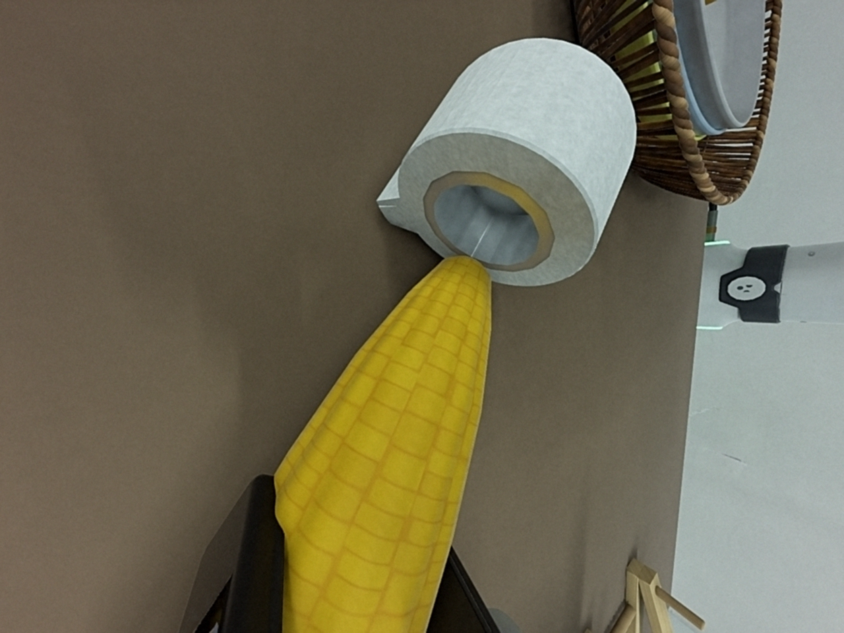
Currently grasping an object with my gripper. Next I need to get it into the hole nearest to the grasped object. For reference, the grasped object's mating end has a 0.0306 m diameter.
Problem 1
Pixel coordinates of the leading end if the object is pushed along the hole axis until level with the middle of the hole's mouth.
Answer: (471, 259)

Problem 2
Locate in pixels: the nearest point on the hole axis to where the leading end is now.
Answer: (478, 237)

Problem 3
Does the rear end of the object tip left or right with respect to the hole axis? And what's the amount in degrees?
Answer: 4° right

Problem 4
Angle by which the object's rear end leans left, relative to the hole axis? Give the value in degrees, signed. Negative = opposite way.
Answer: -4

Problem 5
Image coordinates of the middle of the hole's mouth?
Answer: (482, 231)

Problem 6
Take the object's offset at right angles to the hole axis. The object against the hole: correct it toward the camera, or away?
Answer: toward the camera

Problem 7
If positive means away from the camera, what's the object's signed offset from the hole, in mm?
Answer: +17.9 mm

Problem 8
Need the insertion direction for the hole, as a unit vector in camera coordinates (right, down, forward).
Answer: [0.48, -0.85, 0.21]

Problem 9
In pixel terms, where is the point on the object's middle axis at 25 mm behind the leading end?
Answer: (442, 325)

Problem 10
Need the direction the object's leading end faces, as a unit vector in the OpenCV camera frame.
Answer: [0.41, -0.86, 0.31]

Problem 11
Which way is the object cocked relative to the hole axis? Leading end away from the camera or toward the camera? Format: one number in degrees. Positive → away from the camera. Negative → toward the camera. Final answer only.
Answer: 6

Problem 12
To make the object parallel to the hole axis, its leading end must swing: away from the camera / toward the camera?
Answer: toward

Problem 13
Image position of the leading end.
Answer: (468, 265)

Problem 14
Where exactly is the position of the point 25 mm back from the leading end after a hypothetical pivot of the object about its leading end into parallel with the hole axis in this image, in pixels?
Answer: (436, 325)

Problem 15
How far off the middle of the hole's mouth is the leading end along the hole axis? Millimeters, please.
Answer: 2.6 mm
